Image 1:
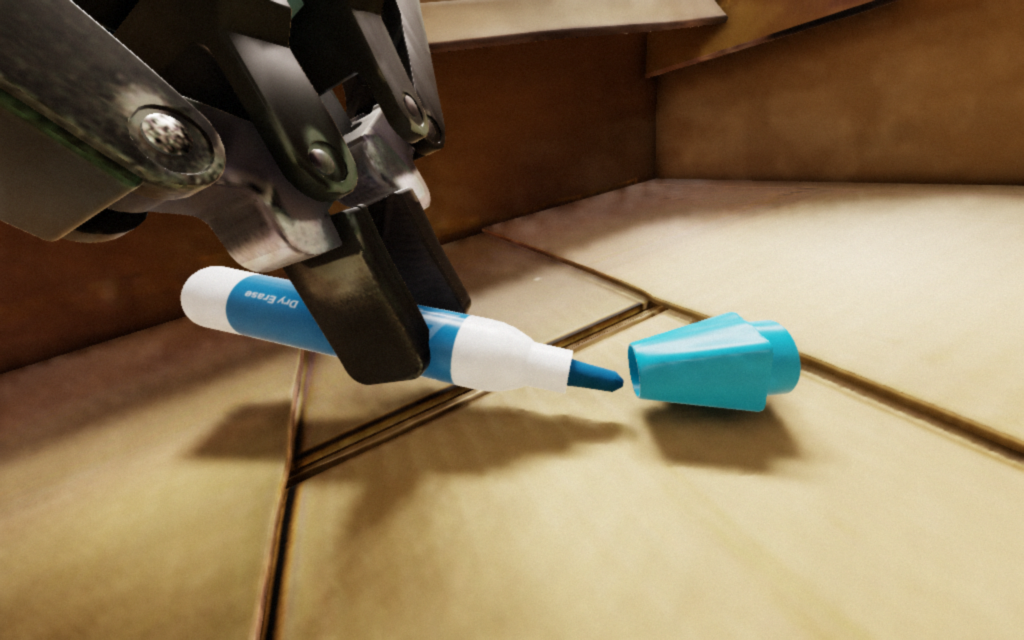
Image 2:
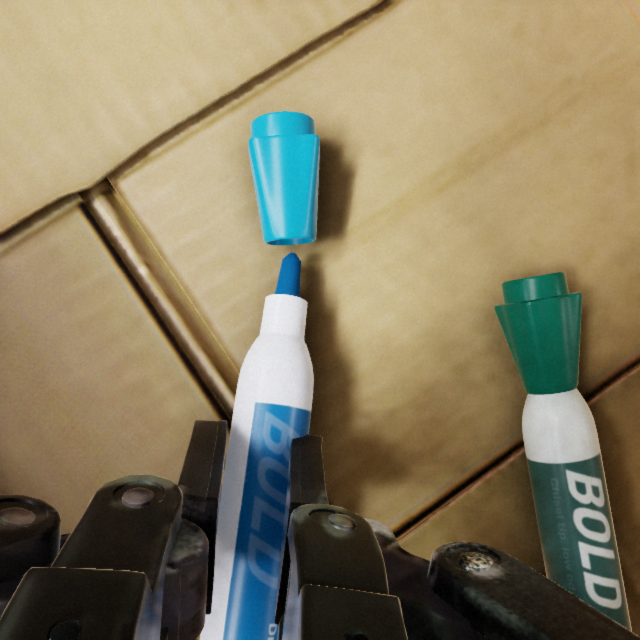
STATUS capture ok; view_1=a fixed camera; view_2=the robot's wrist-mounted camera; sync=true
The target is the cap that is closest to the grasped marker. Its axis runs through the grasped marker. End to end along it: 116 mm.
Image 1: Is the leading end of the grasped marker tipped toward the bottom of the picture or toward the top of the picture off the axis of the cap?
down

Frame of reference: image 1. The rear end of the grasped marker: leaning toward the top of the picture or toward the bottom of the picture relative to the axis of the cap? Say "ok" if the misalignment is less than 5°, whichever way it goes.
up

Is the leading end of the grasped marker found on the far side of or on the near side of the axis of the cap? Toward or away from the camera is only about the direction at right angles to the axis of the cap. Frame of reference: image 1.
far side

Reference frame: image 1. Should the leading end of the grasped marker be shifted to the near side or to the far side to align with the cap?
near side

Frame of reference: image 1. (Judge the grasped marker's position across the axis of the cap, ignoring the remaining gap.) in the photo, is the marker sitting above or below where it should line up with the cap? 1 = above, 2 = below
2

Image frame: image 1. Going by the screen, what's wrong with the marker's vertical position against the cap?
It's low
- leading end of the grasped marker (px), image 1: (623, 383)
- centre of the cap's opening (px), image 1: (633, 370)
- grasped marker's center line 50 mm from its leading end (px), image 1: (419, 340)
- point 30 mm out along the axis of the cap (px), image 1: (500, 384)
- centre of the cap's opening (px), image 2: (290, 241)
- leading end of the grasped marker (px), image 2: (292, 253)
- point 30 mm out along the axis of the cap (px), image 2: (298, 367)
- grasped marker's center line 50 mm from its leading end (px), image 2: (265, 464)
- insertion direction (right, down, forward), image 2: [-0.06, -1.00, 0.00]
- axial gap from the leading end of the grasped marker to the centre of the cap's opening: 2 mm
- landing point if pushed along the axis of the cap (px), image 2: (291, 243)
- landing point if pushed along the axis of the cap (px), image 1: (634, 382)
